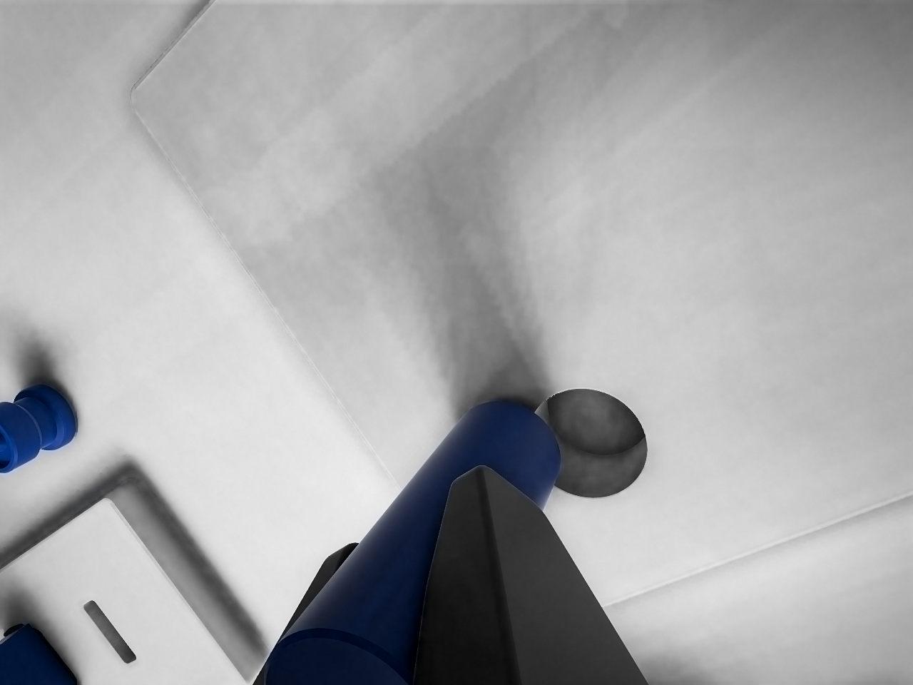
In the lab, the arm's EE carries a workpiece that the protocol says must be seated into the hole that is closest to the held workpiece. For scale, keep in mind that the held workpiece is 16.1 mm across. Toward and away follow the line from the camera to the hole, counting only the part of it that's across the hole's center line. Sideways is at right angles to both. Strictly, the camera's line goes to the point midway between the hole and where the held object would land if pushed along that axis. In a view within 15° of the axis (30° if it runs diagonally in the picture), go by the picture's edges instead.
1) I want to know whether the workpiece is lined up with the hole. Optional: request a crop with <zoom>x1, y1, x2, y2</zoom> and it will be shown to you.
<zoom>230, 145, 770, 685</zoom>
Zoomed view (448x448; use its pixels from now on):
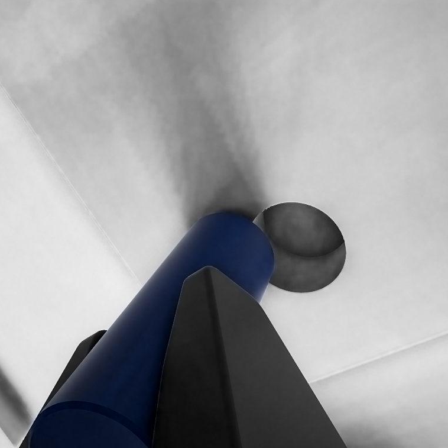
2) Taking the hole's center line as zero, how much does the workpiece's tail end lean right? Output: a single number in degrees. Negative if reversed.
0
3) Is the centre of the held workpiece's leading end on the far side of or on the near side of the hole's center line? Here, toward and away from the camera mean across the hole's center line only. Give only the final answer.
far side
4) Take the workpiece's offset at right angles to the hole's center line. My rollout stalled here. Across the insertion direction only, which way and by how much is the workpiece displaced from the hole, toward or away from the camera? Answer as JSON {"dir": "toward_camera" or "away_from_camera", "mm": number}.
{"dir": "away_from_camera", "mm": 5}
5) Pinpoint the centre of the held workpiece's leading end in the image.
(228, 254)
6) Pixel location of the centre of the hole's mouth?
(294, 248)
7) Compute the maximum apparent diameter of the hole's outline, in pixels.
100 px
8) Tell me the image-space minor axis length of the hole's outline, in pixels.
86 px
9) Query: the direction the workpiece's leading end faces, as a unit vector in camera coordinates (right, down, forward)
[0.33, -0.30, 0.90]
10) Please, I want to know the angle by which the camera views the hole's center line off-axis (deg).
28°
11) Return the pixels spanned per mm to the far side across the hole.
5.2
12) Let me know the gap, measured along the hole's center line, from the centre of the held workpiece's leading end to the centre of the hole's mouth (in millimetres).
3 mm
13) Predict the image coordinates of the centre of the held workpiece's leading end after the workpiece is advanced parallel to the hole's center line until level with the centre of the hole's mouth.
(233, 247)
